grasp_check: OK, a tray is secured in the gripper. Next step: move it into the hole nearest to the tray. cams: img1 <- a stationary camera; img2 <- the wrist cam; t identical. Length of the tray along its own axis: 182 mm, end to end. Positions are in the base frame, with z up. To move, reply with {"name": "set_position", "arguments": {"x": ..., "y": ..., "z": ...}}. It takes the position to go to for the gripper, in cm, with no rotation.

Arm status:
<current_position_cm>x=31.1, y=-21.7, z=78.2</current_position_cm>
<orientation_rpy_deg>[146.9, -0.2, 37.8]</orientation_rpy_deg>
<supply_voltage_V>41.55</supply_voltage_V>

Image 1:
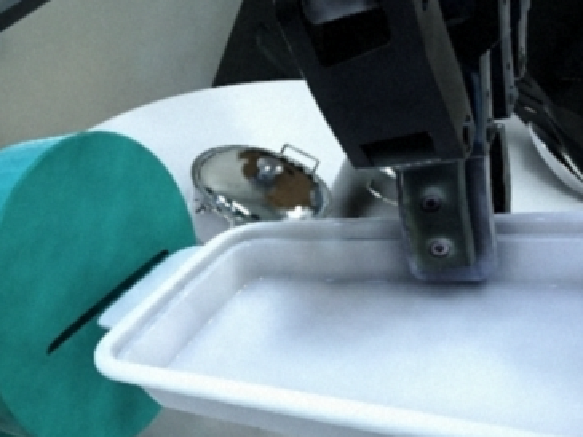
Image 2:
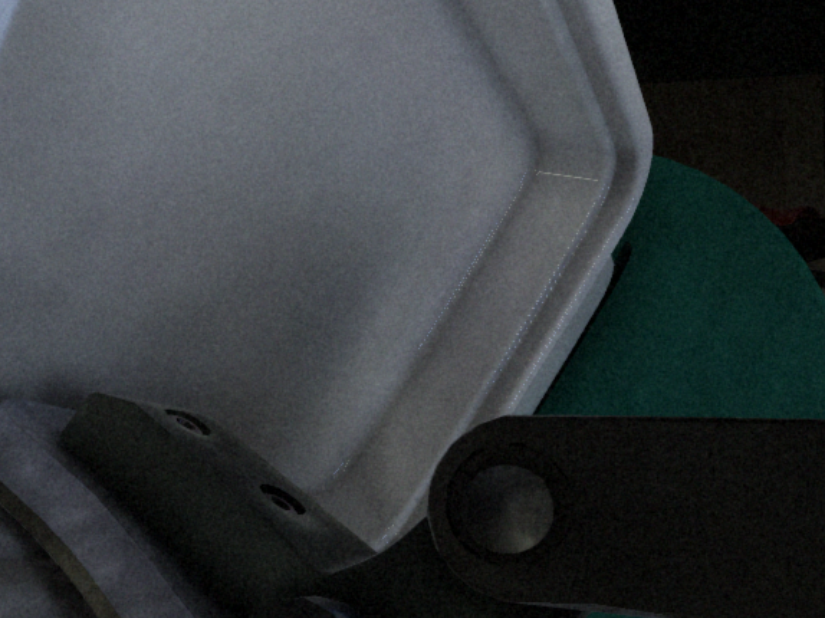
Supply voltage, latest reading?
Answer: 41.55 V
